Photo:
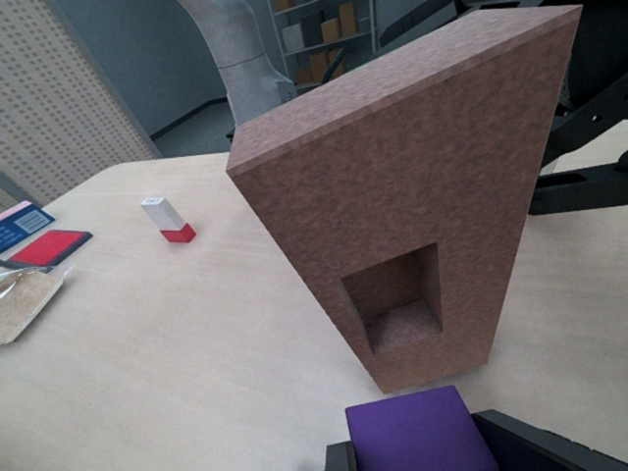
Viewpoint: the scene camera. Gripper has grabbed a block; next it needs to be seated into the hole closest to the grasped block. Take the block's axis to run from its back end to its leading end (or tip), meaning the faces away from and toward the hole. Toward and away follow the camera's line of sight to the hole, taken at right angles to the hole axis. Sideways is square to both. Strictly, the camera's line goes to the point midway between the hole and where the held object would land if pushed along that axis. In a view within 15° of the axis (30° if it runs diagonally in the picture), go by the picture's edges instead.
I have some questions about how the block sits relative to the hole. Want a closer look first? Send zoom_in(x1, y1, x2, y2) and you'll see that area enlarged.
zoom_in(190, 111, 550, 471)
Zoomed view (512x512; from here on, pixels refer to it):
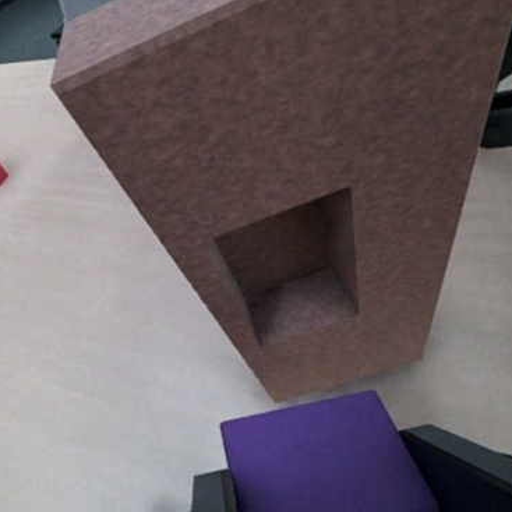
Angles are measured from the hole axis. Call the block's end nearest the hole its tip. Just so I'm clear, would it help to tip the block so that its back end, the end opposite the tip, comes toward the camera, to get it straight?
No
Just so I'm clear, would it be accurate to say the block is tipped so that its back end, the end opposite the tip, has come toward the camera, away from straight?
Yes
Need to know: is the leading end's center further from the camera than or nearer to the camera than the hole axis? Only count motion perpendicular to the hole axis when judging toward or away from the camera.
Further
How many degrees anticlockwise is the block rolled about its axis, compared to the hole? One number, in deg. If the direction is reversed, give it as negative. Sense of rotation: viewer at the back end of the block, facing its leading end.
-13
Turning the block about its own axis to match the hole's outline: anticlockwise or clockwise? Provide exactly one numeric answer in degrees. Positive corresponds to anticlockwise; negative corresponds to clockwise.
13
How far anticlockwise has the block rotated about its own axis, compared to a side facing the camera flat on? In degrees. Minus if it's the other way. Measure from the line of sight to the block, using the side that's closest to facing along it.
-8
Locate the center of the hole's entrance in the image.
(295, 285)
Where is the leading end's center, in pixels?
(292, 460)
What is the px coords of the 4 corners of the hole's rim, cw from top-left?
(200, 242), (350, 185), (359, 314), (260, 347)
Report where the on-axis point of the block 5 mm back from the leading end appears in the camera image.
(300, 486)
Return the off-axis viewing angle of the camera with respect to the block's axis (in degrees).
75
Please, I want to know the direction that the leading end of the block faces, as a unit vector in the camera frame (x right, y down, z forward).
[-0.12, -0.55, 0.82]
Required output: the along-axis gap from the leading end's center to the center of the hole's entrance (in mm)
31.4
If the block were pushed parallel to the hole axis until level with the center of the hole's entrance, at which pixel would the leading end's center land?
(252, 336)
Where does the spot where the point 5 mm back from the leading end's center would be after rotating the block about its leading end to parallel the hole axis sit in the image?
(301, 486)
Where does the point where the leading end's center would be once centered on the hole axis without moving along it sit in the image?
(358, 421)
